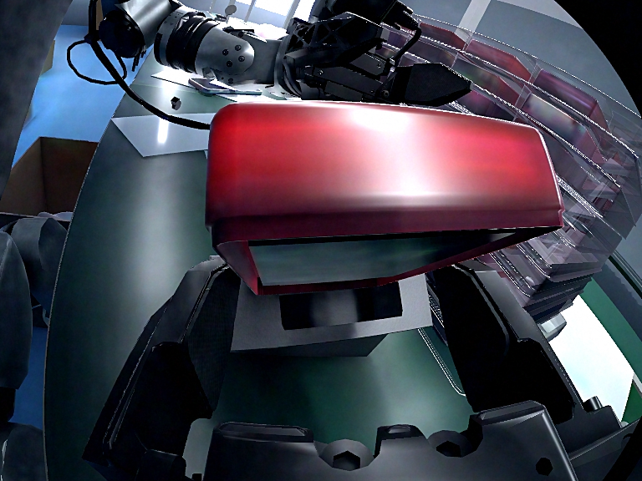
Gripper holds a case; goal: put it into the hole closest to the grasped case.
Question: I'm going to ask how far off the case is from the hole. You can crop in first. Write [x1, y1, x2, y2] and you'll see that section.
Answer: [190, 0, 550, 360]
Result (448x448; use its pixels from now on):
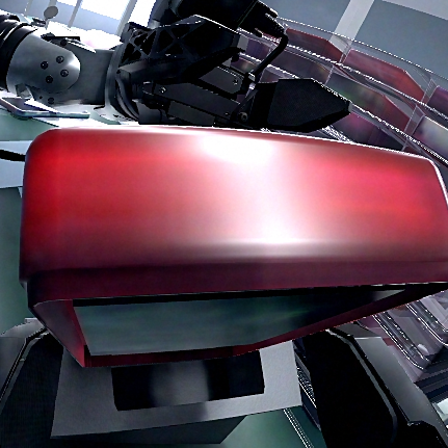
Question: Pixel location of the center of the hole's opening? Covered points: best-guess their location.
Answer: (191, 375)
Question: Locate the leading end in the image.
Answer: (157, 337)
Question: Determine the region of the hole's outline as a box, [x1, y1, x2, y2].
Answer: [110, 342, 265, 411]
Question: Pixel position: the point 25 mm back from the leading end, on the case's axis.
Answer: (168, 327)
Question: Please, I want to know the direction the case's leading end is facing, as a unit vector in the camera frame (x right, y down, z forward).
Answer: [-0.15, 0.22, 0.96]
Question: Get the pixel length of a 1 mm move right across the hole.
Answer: 2.5
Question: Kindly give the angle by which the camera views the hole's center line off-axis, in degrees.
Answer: 17°
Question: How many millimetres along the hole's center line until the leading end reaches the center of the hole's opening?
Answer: 2.9 mm
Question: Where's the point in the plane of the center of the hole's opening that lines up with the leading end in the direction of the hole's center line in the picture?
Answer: (156, 339)
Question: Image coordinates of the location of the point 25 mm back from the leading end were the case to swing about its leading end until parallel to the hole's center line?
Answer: (172, 321)
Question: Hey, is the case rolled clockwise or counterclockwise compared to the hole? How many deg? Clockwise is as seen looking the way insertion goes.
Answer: clockwise, 1°
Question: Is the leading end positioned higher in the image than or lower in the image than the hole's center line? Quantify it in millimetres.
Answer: higher, 13.9 mm
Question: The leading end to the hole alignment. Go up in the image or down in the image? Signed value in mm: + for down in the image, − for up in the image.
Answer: 13.9
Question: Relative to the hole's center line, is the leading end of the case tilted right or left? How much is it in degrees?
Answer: right, 3°
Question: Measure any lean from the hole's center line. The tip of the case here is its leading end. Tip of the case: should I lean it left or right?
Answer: Left.
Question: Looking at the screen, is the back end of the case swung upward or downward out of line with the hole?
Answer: downward
